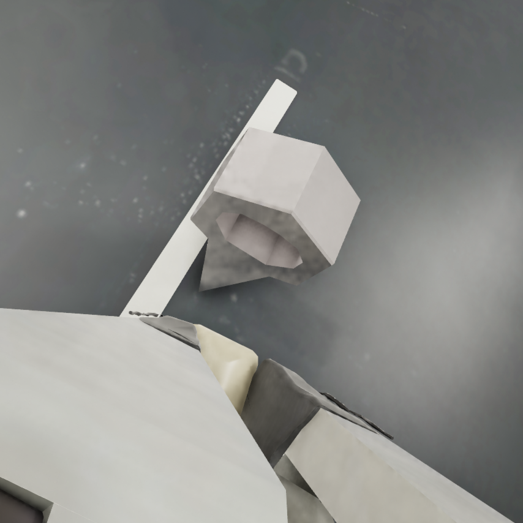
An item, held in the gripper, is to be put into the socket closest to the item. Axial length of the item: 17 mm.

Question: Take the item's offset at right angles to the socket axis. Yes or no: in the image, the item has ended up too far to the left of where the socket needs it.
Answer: No

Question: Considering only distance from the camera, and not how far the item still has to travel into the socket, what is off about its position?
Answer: It is too far from the camera

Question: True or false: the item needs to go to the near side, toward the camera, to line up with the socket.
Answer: True

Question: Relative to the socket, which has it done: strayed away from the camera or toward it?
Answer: away

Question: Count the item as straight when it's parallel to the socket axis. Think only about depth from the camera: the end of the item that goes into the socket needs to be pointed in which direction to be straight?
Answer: Toward the camera

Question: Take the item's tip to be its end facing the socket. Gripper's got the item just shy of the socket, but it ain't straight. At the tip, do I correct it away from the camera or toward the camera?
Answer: Toward

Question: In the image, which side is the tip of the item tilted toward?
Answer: Left

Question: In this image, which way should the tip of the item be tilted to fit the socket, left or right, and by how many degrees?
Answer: Right, 5 degrees
